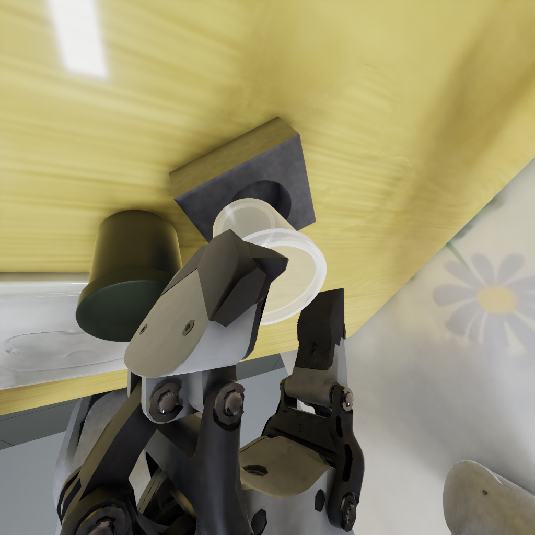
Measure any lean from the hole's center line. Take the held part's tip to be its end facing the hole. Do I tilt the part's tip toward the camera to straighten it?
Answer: Yes.
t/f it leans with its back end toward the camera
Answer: true
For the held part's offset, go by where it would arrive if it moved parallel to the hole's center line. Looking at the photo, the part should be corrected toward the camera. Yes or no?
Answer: No
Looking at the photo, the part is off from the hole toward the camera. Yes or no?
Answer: Yes
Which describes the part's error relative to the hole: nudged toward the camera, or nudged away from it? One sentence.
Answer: It's nudged toward the camera.
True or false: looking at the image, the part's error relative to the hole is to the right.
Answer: False
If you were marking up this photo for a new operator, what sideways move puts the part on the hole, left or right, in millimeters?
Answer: Right, 13.3 mm
